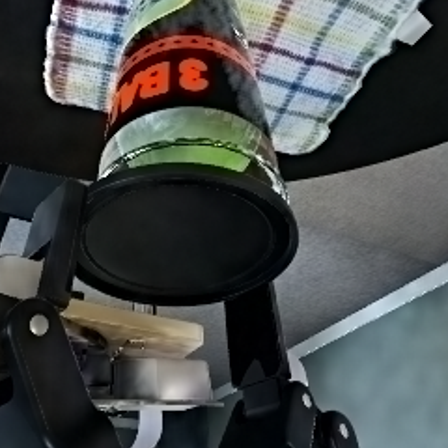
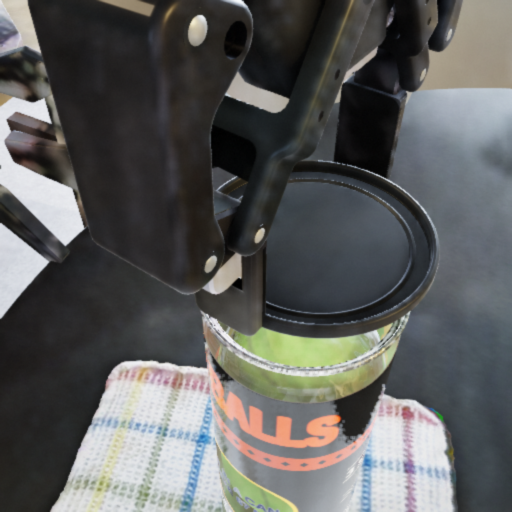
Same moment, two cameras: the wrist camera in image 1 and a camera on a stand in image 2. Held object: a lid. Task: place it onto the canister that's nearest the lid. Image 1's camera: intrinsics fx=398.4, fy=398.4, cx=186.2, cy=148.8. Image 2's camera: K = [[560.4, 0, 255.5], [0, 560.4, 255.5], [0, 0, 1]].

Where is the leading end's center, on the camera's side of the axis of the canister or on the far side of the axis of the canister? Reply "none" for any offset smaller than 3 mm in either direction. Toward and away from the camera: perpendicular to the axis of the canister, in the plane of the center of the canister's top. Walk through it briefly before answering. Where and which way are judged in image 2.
Image 2: leading end at (313, 242), canister at (303, 281)
Image 1: leading end at (178, 241), canister at (189, 214)
Let g be the gap along the axis, d the offset away from image 2's camera, and s the offset to the right in image 2
s ≈ 2.2 mm
In image 2 it looks 13.3 mm out along the axis: 0.68 g + 0.74 d - 0.01 s = 13.3
In image 1 it looks 9.2 mm out along the axis: 0.8 g - 0.17 d - 0.57 s = 9.2
Solving: g = 14.1 mm, d = 5.0 mm
Answer: far side

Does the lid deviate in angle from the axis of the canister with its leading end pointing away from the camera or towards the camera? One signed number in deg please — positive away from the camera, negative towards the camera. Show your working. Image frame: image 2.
If it were straight, the lid would be seen about 46° from end-on
It's seen about 46° from end-on
Its tail end leans 46 - 46 = 0°
Answer: 0

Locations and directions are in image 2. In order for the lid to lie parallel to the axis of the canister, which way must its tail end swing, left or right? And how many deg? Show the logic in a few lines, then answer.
Leading end at (313, 242)
10 mm back along its center line: (315, 220)
If it were straight, that would be at (315, 220)
The difference has a component of 0.0 px left
At about 3.08 px/mm, that's 0.0 / 3.08 = 0.0 mm
Its tail end leans asin(0.0 / 10) = 0° that way
Answer: 0°

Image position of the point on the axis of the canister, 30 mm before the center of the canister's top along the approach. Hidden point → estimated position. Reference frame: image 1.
(191, 288)

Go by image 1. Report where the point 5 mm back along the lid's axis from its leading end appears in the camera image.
(178, 253)

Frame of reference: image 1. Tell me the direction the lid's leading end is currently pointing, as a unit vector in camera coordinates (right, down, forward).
[-0.02, -0.70, 0.72]

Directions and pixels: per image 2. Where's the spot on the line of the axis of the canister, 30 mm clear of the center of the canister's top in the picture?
(309, 216)

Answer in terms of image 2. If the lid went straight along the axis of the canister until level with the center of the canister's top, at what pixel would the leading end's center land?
(310, 271)

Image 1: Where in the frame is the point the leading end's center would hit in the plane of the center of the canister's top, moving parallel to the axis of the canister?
(178, 208)
